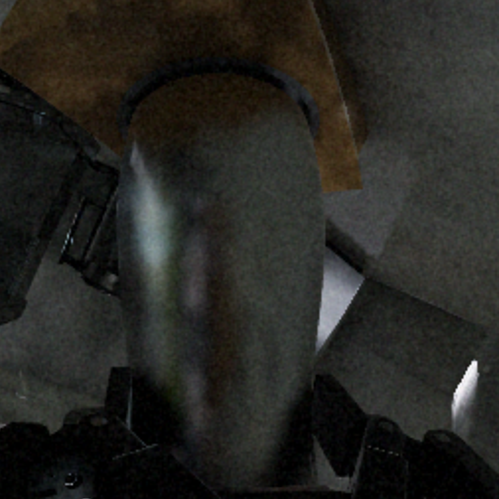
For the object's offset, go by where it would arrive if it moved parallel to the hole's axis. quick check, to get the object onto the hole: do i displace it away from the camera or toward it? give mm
away from the camera, 7 mm
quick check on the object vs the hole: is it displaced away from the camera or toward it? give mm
toward the camera, 7 mm
